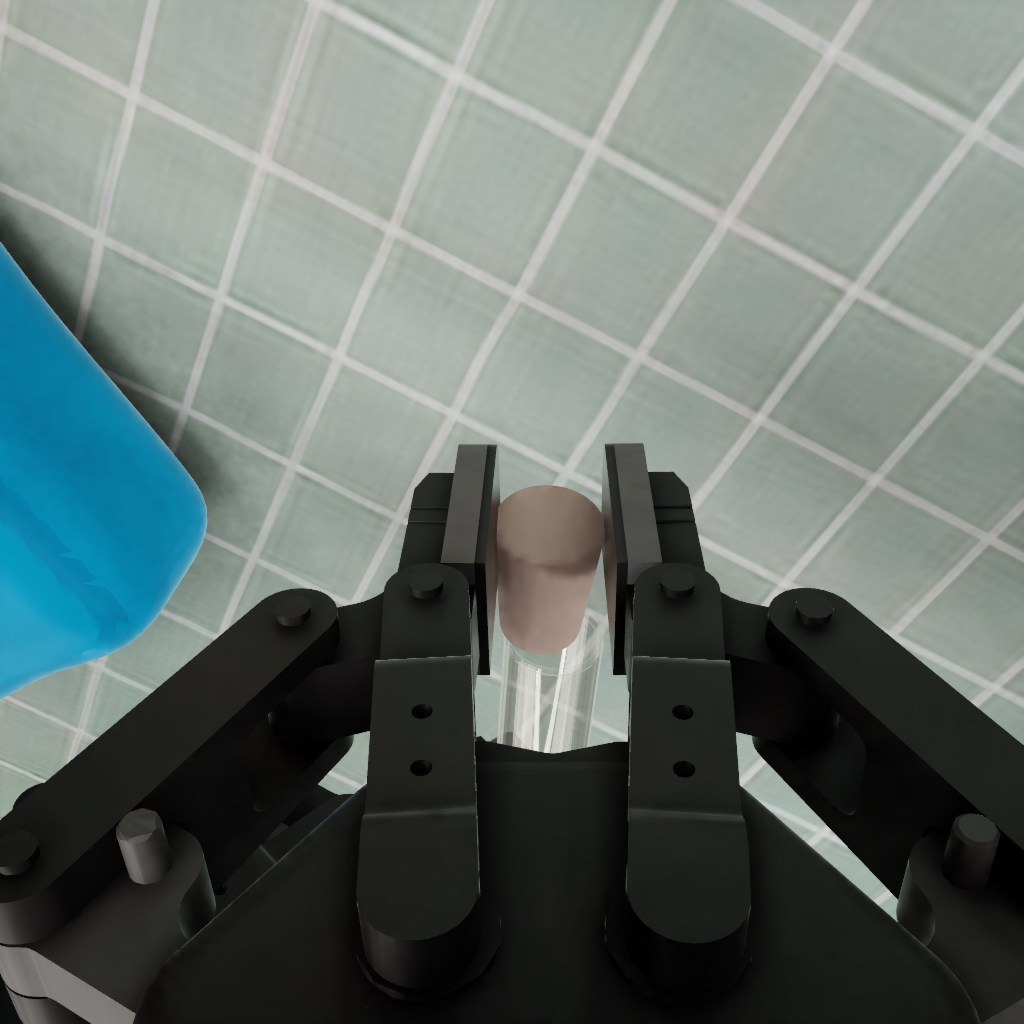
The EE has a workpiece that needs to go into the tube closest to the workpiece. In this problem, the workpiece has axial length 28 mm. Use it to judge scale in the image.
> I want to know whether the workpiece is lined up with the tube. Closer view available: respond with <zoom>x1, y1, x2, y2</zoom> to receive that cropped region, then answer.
<zoom>420, 450, 710, 740</zoom>
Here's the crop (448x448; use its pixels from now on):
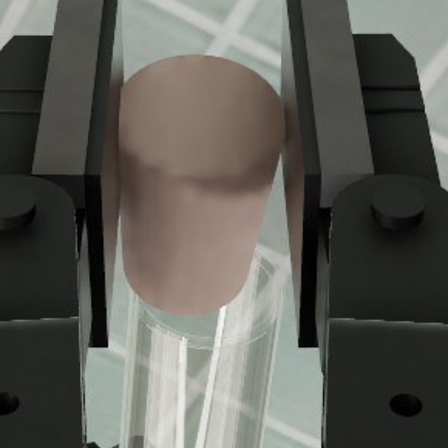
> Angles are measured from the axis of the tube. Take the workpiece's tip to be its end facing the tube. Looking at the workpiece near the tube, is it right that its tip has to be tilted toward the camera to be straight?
Yes
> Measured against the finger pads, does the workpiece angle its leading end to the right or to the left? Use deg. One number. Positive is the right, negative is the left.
-4
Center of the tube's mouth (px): x=207, y=285
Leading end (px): x=185, y=267
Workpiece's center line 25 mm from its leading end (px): x=198, y=128
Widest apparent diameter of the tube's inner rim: 136 px
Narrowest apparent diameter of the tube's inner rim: 96 px
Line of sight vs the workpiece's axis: 39 degrees
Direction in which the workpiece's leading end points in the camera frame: [-0.04, 0.70, 0.71]
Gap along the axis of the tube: 2.4 mm
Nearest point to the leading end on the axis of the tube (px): x=208, y=271
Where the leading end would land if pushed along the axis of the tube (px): x=184, y=281
